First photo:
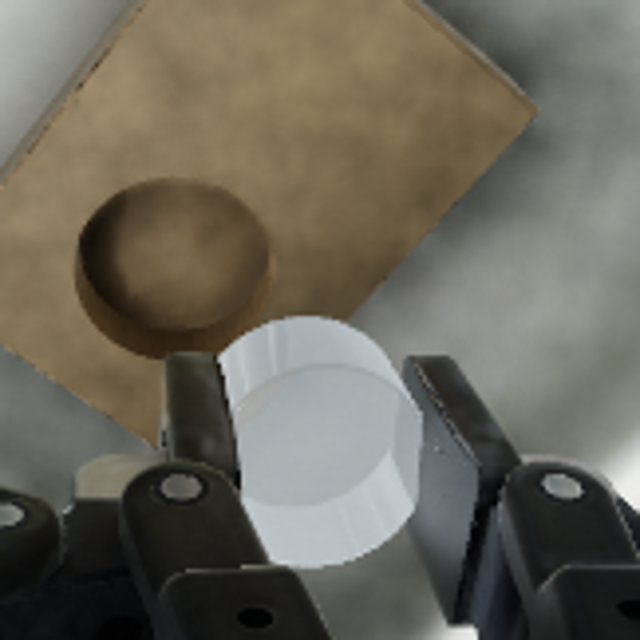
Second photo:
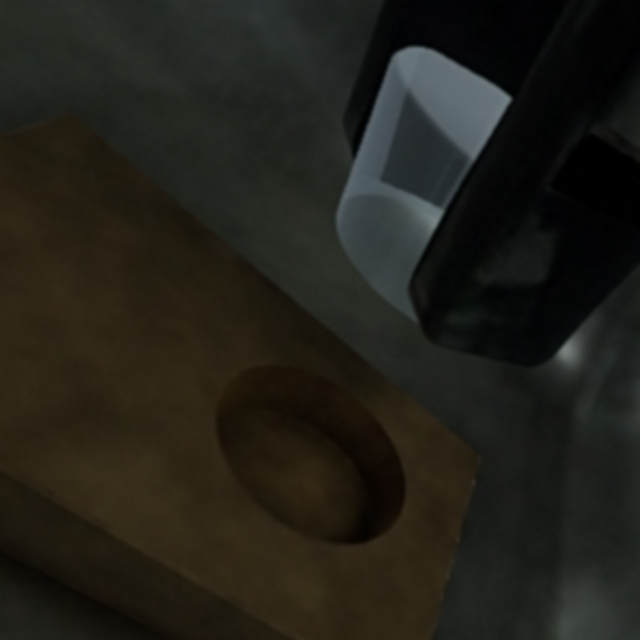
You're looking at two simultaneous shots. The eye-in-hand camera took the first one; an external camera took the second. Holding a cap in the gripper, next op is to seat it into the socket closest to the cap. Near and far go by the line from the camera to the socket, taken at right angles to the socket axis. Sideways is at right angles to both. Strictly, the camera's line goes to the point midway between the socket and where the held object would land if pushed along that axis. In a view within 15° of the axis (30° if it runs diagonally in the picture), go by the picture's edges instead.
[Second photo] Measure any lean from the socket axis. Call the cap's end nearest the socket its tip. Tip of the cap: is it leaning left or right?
Right.
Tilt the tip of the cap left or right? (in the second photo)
Left
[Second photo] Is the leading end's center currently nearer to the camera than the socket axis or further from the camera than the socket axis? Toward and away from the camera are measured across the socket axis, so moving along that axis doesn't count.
Further
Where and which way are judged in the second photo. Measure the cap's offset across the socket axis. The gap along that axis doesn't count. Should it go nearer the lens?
Yes
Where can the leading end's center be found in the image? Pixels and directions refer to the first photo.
x=299, y=415
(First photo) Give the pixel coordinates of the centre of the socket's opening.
x=174, y=272
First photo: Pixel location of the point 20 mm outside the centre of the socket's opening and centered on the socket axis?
x=173, y=332
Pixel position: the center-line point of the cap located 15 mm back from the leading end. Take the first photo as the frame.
x=317, y=461
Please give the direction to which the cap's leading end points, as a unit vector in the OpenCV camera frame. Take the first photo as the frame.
[0.00, -0.32, 0.95]
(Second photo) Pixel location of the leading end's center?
x=433, y=268
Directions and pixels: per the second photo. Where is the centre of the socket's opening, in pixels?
x=320, y=451
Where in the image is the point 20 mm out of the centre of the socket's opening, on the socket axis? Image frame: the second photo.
x=395, y=358
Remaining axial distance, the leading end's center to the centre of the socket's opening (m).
0.0219 m
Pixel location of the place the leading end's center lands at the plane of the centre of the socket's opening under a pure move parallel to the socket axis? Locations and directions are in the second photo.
x=356, y=371
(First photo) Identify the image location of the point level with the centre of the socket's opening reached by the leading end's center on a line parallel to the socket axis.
x=288, y=342
